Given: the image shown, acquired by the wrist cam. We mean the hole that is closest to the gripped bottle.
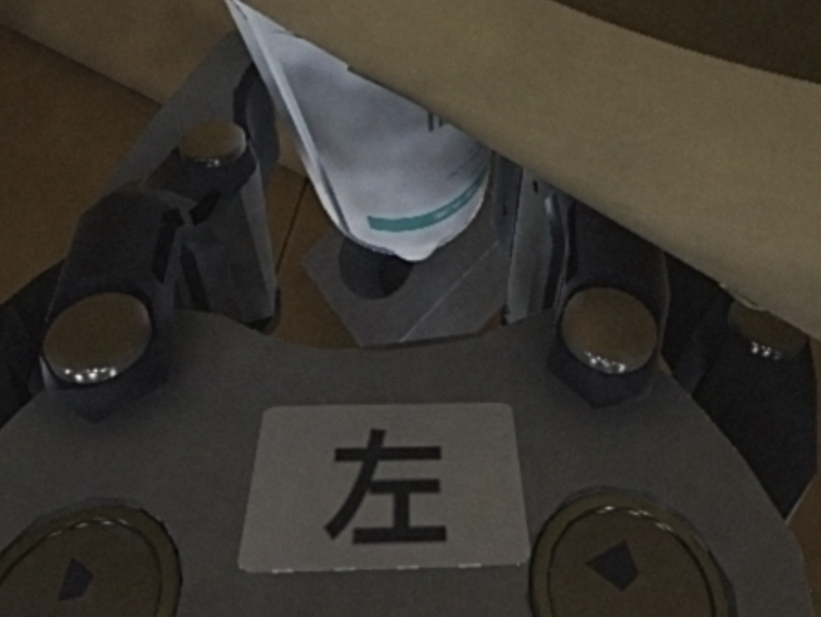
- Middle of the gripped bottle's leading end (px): (413, 237)
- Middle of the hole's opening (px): (376, 255)
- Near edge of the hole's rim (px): (410, 272)
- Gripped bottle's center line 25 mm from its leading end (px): (409, 209)
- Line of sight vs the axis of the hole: 31°
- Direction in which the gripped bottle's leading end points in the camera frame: [0.01, 0.43, 0.90]
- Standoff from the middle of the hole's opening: 0.63 cm
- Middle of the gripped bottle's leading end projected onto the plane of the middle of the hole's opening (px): (422, 241)
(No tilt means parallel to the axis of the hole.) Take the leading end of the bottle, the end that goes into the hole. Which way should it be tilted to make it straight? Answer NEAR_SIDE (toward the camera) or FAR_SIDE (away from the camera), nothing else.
NEAR_SIDE
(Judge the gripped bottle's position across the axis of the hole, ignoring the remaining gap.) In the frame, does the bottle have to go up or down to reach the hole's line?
It has to go down in the frame.
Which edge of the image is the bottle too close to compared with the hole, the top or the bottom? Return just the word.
top
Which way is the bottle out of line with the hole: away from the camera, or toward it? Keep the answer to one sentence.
It is out of line toward the camera.
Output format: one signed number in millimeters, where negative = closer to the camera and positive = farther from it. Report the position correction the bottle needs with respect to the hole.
13.0
